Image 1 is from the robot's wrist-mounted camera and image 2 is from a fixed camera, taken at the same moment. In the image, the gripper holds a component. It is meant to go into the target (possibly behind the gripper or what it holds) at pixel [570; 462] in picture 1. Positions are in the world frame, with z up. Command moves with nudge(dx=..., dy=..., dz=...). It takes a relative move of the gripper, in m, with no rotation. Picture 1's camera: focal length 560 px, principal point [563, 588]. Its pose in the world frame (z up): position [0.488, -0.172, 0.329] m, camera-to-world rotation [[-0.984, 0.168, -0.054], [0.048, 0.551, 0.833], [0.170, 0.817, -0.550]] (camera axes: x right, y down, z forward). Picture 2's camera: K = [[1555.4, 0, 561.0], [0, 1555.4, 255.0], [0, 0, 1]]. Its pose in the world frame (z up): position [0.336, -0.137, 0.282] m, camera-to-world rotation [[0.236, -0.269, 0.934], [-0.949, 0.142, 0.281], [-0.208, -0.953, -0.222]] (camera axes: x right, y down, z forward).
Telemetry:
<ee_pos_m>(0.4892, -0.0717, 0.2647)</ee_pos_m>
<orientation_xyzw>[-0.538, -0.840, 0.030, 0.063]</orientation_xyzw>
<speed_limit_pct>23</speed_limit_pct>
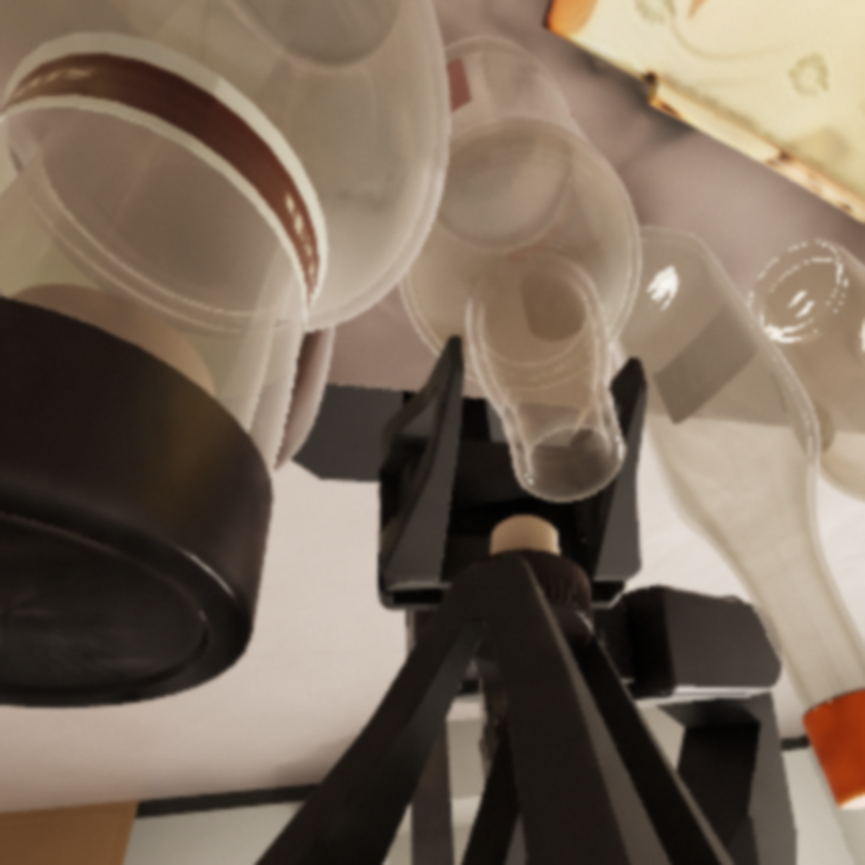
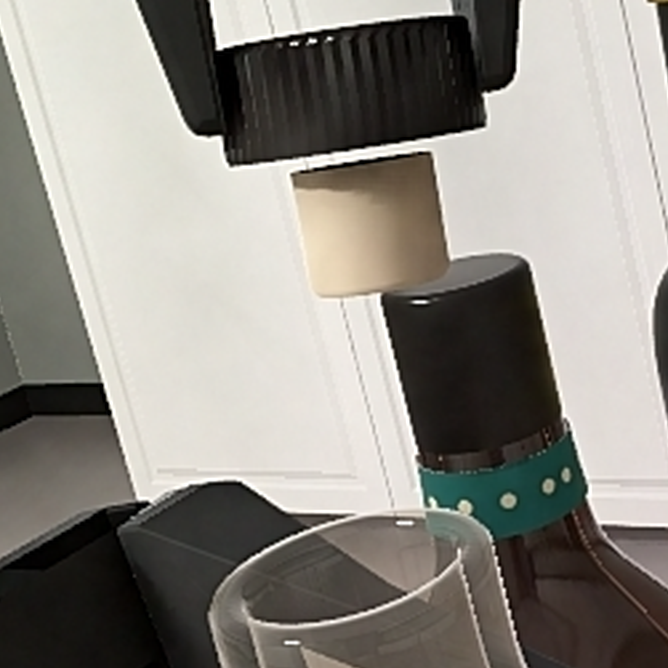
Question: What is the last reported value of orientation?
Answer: [-0.538, -0.840, 0.030, 0.063]
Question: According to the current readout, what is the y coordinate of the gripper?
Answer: -0.0717
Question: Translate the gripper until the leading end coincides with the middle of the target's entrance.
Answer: nudge(dx=-0.0153, dy=0.0044, dz=-0.0258)
